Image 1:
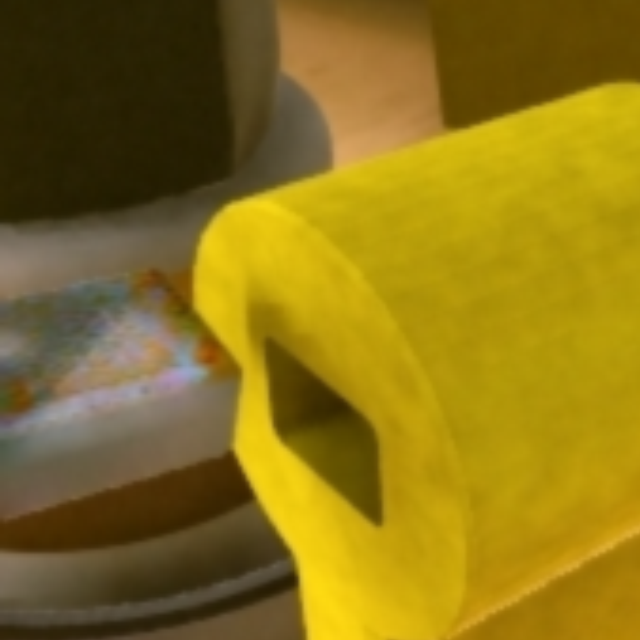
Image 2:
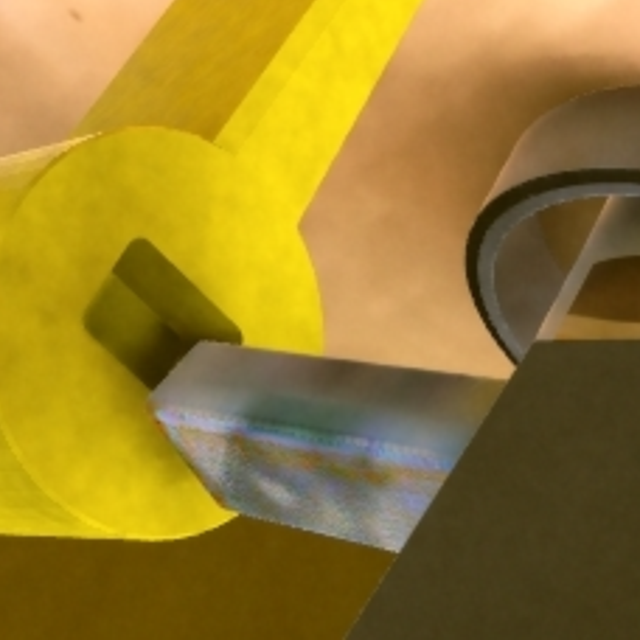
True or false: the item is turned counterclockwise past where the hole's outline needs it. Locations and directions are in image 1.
False
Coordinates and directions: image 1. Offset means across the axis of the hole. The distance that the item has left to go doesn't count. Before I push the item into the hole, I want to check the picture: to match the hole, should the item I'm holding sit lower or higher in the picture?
lower
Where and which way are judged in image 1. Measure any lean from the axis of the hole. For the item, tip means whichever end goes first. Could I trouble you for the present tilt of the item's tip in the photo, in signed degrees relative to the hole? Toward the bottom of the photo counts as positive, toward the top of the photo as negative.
+7°
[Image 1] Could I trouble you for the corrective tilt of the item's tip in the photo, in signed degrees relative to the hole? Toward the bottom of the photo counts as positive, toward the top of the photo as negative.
-7°
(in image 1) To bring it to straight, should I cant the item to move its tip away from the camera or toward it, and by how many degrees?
Tip toward the camera, 2°
